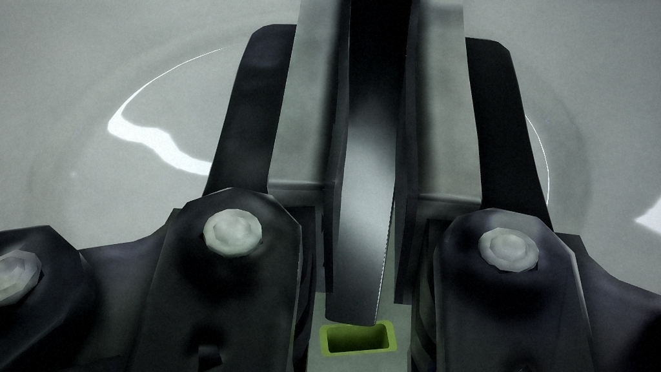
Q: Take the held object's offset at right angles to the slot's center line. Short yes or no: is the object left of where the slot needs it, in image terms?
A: Yes
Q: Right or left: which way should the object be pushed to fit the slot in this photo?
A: It should be pushed to the right.
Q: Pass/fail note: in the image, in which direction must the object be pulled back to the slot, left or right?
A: Right
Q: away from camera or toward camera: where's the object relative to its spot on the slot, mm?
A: toward camera, 9.5 mm
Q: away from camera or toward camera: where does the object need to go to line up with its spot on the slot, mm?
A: away from camera, 9.5 mm
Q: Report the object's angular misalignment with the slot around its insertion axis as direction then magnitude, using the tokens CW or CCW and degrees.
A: CW 14.3
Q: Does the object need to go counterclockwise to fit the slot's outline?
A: Yes
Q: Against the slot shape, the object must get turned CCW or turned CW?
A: CCW
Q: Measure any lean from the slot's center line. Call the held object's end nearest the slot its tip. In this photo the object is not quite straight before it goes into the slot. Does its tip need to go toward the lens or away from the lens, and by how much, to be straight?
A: Away from the lens, 4.1°
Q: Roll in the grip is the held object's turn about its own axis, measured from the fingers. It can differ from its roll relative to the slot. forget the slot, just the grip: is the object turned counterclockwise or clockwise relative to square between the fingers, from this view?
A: clockwise
